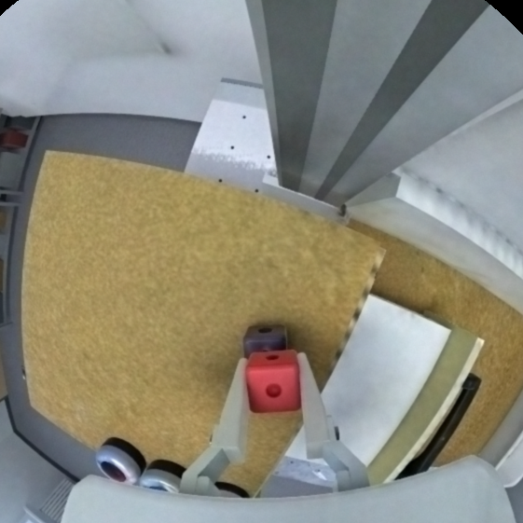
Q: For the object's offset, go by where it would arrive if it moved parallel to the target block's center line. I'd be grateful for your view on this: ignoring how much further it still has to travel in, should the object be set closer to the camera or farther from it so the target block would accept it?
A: closer
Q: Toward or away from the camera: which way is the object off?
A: Away from the camera
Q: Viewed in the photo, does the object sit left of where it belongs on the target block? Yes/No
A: No
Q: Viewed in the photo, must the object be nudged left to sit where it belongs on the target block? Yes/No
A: Yes
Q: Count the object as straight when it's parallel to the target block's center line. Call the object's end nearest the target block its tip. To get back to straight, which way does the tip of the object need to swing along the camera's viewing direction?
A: Toward the camera
